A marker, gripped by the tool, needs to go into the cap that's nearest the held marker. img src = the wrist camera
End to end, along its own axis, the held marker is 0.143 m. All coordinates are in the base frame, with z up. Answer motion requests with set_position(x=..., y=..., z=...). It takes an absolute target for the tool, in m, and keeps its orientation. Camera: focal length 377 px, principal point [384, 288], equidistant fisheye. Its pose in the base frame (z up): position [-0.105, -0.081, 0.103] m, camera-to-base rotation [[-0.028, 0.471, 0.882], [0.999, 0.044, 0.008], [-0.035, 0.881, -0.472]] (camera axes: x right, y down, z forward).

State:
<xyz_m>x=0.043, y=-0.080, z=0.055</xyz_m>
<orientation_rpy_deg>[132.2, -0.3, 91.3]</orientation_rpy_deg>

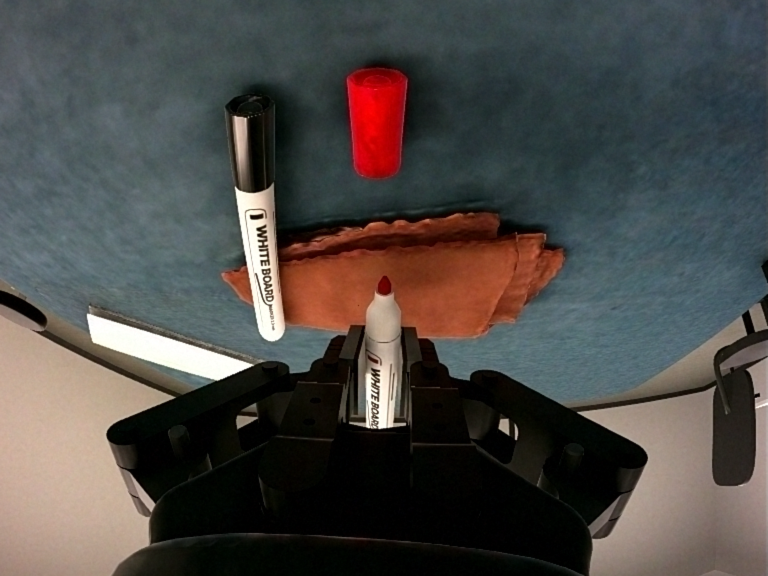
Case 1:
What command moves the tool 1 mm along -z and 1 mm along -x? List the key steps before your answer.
Now at x=0.043, y=-0.080, z=0.055
Move by x=-0.001, y=0.000, z=-0.001
x: 0.043 - 0.001 = 0.042
y: -0.080 + 0.000 = -0.080
z: 0.055 - 0.001 = 0.054
Answer: set_position(x=0.042, y=-0.080, z=0.054)
